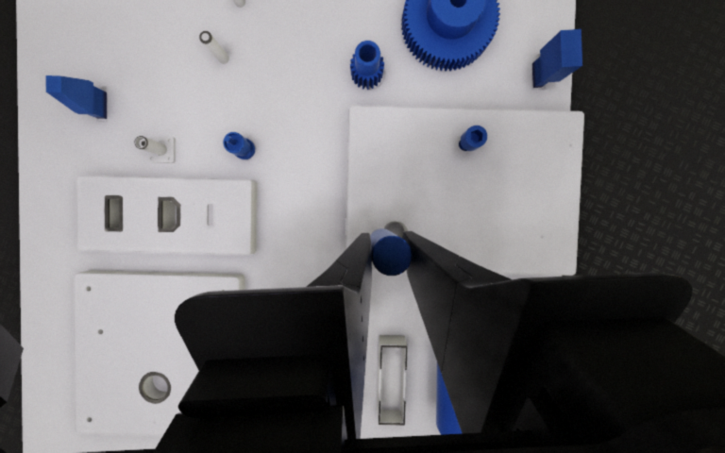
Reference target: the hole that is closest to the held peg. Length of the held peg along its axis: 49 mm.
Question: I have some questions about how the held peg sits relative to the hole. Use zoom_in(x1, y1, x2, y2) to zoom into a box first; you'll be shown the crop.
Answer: zoom_in(310, 200, 420, 310)
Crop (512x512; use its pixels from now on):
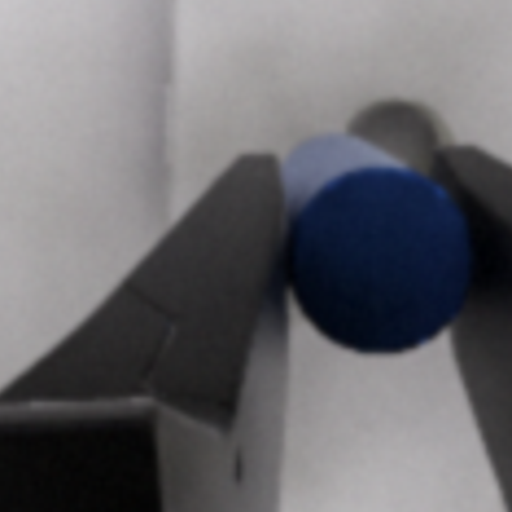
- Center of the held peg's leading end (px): (334, 195)
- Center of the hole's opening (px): (397, 159)
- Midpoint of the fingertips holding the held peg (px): (340, 199)
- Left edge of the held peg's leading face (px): (272, 195)
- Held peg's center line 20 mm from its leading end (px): (349, 216)
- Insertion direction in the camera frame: [0.00, -0.03, 1.00]
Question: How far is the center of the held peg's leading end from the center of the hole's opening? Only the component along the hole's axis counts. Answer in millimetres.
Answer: Can't tell exactly when looking along the axis: about 9 to 25 mm. A look from the side would help.
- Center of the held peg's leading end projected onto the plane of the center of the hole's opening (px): (327, 187)
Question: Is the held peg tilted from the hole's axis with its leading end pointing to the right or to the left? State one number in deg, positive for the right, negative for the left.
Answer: 0.0
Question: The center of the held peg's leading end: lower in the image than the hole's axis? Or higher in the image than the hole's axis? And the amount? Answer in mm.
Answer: 3.9 mm lower
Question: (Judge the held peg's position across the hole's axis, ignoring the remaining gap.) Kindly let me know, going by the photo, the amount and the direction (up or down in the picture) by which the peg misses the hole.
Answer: Down, 3.9 mm
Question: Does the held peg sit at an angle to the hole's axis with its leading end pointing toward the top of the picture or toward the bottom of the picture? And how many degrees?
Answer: 1.2° up
